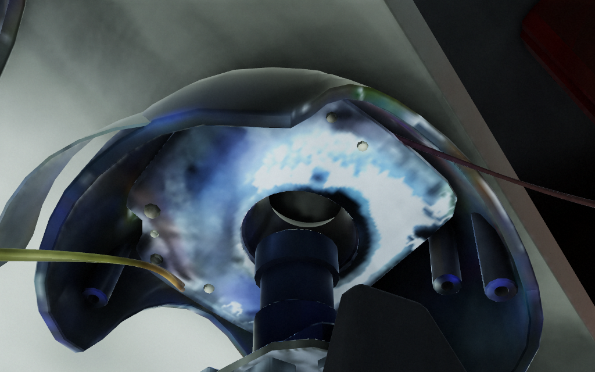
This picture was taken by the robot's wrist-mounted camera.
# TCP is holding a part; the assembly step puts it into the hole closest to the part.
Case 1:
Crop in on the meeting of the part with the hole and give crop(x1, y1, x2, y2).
crop(140, 102, 410, 372)
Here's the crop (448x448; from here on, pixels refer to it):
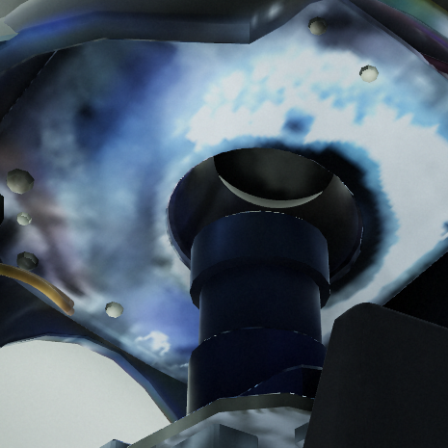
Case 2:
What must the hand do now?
Swing the part's rear end 8° to the left and 15° toward the viewer, pivoting on its leading end. Then guide it straight in.
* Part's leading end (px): (259, 247)
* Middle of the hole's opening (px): (264, 228)
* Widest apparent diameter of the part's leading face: 135 px
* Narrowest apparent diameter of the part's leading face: 74 px
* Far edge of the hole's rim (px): (253, 299)
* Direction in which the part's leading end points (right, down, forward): [-0.01, -0.78, 0.63]
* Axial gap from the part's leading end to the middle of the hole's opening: 3 mm
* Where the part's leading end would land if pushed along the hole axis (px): (262, 229)
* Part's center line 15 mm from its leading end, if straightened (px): (245, 338)
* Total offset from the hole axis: 0 mm
